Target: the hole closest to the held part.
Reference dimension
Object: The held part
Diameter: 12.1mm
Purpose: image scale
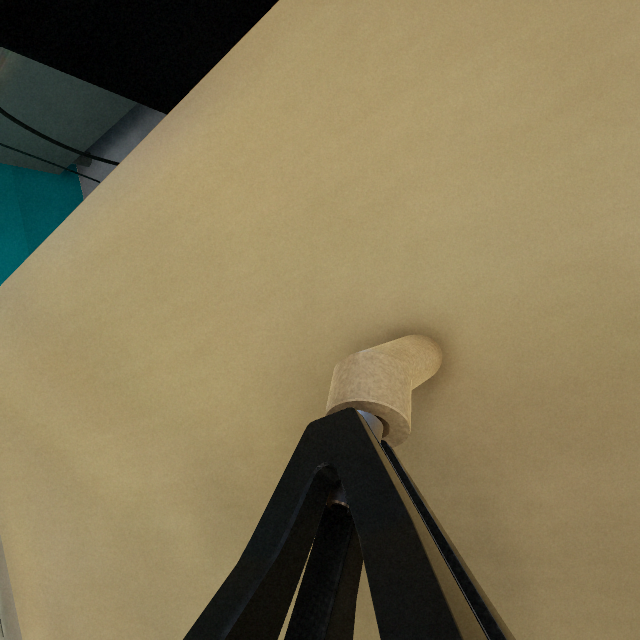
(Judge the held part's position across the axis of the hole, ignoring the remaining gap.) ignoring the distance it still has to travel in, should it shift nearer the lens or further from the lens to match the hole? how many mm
further from the lens, 6.7 mm
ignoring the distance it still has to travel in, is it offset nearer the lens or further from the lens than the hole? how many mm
nearer the lens, 6.7 mm
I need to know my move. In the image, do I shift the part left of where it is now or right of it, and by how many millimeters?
Right of it, 1.6 mm
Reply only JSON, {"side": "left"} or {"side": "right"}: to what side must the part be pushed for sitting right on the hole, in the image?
{"side": "right"}
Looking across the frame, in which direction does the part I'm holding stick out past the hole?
To the left.
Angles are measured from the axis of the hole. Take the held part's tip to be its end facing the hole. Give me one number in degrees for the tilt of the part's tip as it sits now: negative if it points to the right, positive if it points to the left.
-6°
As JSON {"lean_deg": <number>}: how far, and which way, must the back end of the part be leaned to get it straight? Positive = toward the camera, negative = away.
{"lean_deg": 3}
